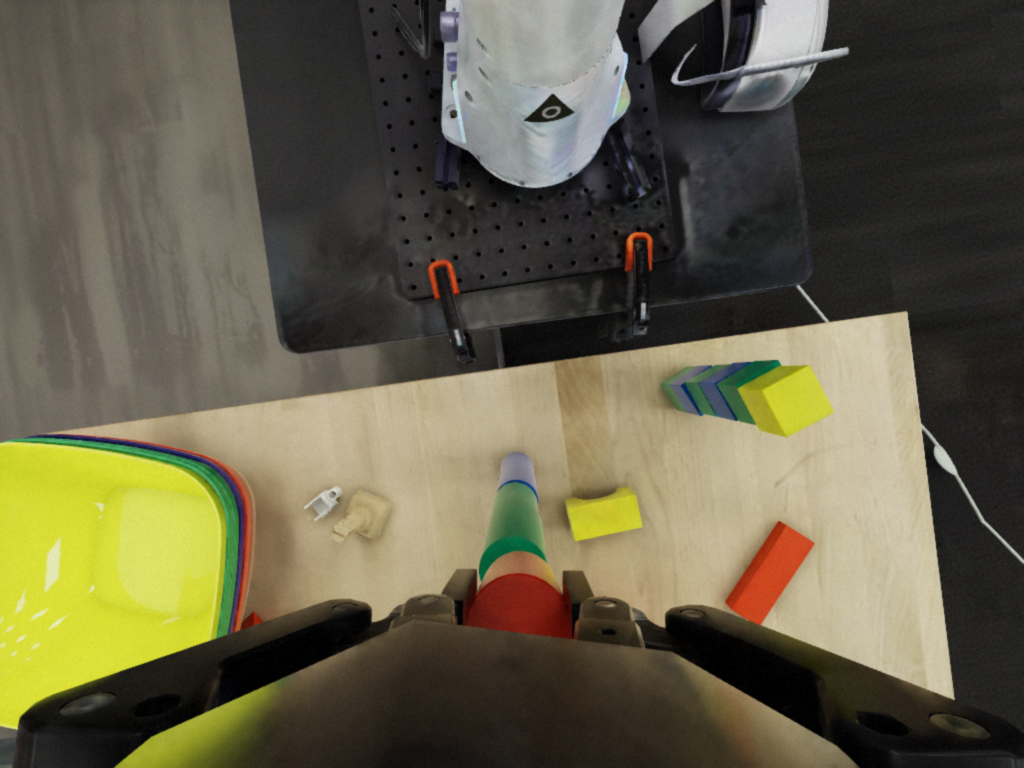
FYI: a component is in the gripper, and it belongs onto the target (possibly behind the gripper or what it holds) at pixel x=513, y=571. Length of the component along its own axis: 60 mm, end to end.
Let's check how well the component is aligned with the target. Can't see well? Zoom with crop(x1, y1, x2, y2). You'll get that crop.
crop(360, 458, 670, 768)
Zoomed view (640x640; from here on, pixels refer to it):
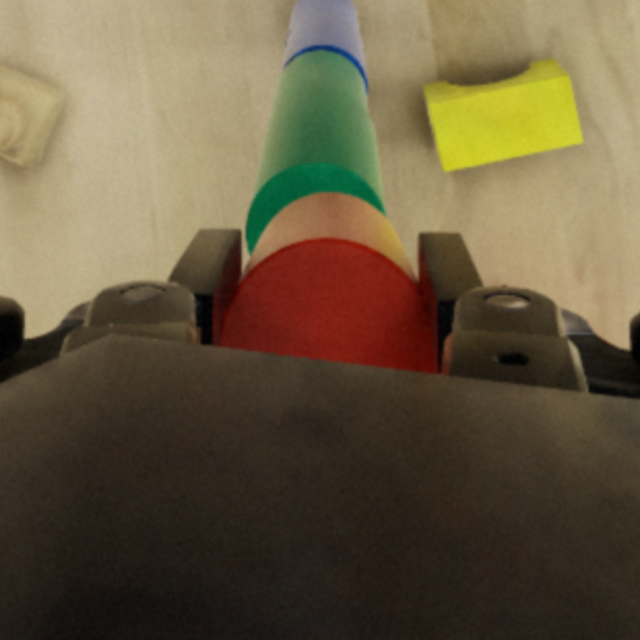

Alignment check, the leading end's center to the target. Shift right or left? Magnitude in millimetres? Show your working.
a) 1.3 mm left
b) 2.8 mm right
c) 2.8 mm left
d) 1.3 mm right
Leading end at (330, 273), target at (316, 234)
Gap along the axis ≈ 16.6 mm
Pushed straight on, it lands at (330, 237)
Its miss has a component of 13.5 px right
Scale that way ≈ 4.87 px/mm
Offset = 13.5 / 4.87 = 2.8 mm
=> c

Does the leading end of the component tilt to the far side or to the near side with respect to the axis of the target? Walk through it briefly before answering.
Leading end at (330, 273)
50 mm back along its center line: (327, 340)
If it were straight, that would be at (329, 438)
The difference has a component of 91.5 px to the near side
At about 7.1 px/mm, that's 91.5 / 7.1 = 12.9 mm
Its rear end leans asin(12.9 / 50) = 15° that way, so its leading end points to the far side
=> Far side

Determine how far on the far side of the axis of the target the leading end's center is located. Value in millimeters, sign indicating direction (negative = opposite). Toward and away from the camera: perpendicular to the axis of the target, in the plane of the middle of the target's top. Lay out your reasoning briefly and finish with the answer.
Leading end at (330, 273), target at (316, 234)
Gap along the axis ≈ 16.6 mm
Pushed straight on, it lands at (330, 237)
Its miss has a component of 2.4 px to the far side
Scale that way ≈ 4.82 px/mm
Offset = 2.4 / 4.82 = 0.5 mm
=> 0.5

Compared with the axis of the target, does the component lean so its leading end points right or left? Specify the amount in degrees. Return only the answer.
Right, 1°
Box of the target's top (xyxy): [246, 164, 388, 304]
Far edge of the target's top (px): (315, 305)
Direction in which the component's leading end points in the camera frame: [0.02, 0.23, 0.97]
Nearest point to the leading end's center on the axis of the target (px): (315, 270)
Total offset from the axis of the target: 2.8 mm
